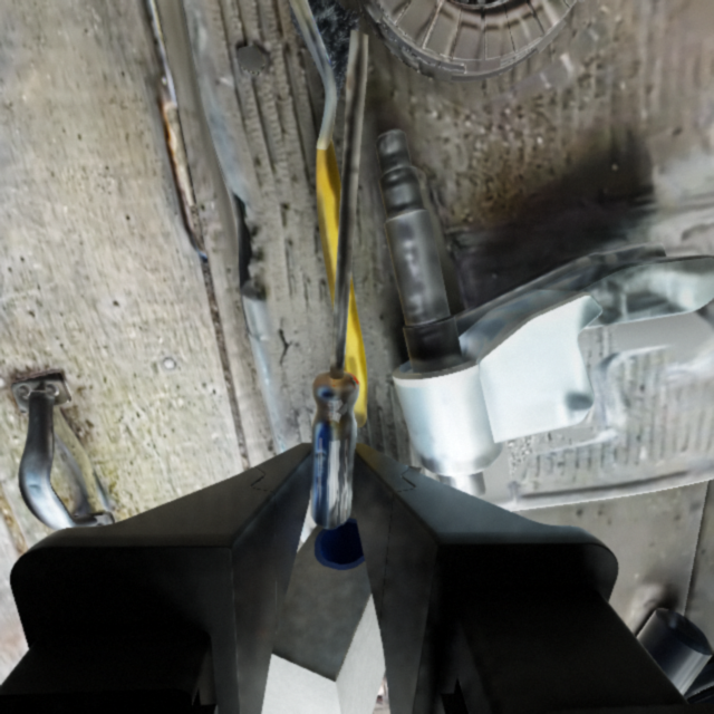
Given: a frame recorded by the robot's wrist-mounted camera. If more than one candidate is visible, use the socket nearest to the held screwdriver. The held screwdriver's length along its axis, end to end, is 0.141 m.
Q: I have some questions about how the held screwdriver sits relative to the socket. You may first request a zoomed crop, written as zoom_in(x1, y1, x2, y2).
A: zoom_in(190, 360, 440, 610)
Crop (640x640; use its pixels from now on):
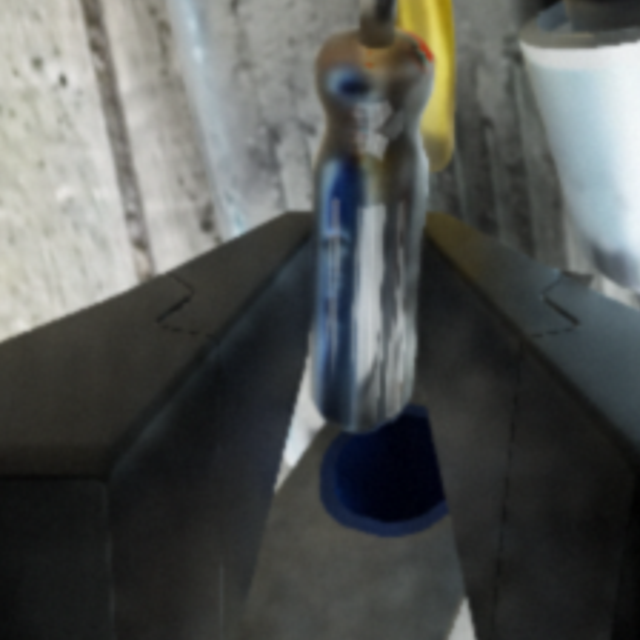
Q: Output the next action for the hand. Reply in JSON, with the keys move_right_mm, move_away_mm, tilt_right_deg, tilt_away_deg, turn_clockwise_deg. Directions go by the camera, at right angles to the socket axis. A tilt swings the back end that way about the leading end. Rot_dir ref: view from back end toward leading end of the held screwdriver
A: {"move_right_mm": 4.4, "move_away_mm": 1.1, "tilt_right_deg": -9, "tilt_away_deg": 8, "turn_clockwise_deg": 0}
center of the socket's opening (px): (398, 464)
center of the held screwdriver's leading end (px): (358, 404)
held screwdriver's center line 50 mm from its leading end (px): (375, 90)
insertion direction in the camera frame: [0.11, 0.96, 0.25]
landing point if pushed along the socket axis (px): (370, 476)
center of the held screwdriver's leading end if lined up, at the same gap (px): (388, 392)
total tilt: 12 degrees
